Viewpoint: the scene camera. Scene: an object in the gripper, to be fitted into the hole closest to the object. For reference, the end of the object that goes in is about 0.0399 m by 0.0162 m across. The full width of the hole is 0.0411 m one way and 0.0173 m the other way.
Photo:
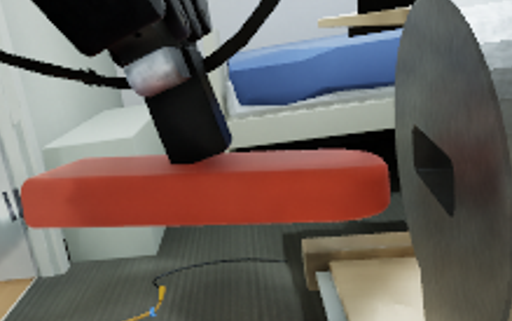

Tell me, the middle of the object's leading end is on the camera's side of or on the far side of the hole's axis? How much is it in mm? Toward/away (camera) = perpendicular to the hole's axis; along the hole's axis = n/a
Can't tell exactly from this view: probably between 4 mm to the camera's side and 7 mm to the far side. A closer look or another angle would help.
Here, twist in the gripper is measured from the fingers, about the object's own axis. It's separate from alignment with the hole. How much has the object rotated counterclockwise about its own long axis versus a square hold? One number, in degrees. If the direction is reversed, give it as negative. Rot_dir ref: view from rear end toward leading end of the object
2
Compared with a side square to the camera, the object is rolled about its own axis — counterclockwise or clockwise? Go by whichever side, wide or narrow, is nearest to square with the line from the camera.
clockwise
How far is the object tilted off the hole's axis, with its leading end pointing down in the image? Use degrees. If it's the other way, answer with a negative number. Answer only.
1
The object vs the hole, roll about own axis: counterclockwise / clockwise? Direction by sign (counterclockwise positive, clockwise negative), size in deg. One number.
8
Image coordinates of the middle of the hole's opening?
(430, 165)
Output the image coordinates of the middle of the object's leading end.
(387, 179)
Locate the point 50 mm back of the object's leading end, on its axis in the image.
(226, 184)
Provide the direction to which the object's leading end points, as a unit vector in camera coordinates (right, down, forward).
[0.95, -0.07, -0.30]
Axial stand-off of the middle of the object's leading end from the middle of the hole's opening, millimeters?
13 mm
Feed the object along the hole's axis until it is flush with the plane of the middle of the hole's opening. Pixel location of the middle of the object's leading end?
(434, 177)
